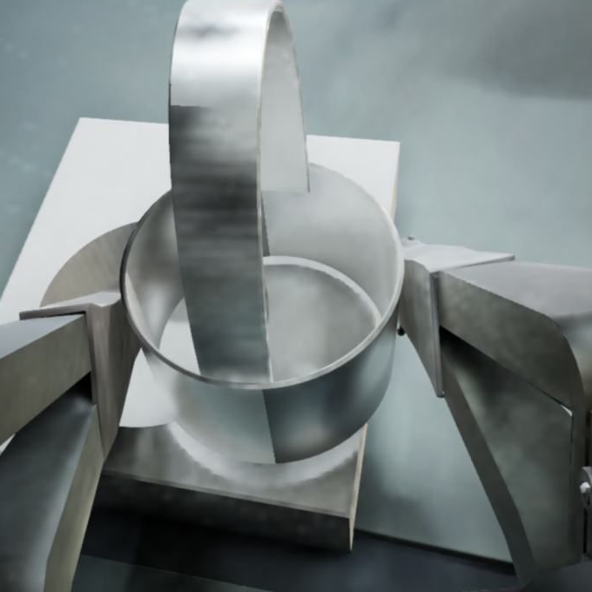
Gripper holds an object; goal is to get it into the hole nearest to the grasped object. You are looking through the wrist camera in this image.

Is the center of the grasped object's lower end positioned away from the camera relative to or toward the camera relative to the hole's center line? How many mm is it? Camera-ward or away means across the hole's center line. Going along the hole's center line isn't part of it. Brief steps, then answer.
Lower end at (272, 348), hole at (150, 313)
Gap along the axis ≈ 3.5 mm
Pushed straight in, it lands at (274, 356)
Its miss has a component of 79.5 px toward the camera
Scale that way ≈ 3.99 px/mm
Offset = 79.5 / 3.99 = 19.9 mm
So: toward, 19.9 mm
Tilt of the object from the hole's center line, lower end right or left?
left
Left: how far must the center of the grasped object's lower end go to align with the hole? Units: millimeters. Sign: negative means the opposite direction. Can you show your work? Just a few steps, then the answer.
Lower end at (272, 348), hole at (150, 313)
Gap along the axis ≈ 3.5 mm
Pushed straight in, it lands at (274, 356)
Its miss has a component of 103.8 px right
Scale that way ≈ 4.59 px/mm
Offset = 103.8 / 4.59 = 22.6 mm
So: 22.6
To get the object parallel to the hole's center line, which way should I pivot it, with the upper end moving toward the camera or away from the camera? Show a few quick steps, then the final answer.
If it were straight, the object would be seen about 27° from end-on
It's seen about 30° from end-on
Its upper end leans 30 - 27 = 3° away from the camera, so its lower end points toward the camera
So: toward
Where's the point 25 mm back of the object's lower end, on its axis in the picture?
(262, 280)
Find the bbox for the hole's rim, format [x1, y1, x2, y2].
[34, 218, 268, 426]
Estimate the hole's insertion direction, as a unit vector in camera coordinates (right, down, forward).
[0.12, 0.57, 0.82]
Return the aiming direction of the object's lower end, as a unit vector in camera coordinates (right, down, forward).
[0.10, 0.61, 0.79]
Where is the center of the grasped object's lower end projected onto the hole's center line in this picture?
(147, 305)
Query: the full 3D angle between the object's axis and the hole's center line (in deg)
3°
